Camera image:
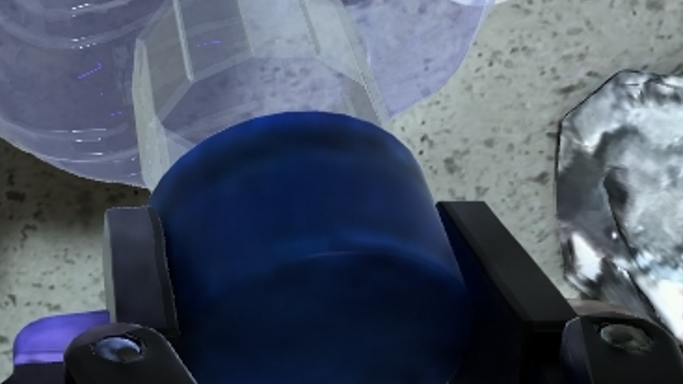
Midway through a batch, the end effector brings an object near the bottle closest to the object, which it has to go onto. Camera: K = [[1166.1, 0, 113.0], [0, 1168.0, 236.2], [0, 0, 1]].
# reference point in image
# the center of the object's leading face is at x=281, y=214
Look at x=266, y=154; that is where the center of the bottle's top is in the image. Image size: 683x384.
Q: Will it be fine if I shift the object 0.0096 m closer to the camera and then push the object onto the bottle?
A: No. Swing the object's back end 6° closer to the camera, pivoting on its leading end. Then make that move, and push it straight on.
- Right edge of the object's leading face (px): x=424, y=179
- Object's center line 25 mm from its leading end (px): x=315, y=350
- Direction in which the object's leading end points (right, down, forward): [-0.08, -0.73, 0.68]
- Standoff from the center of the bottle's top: 0.0026 m
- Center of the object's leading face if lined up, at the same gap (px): x=269, y=165
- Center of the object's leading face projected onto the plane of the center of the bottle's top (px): x=279, y=203
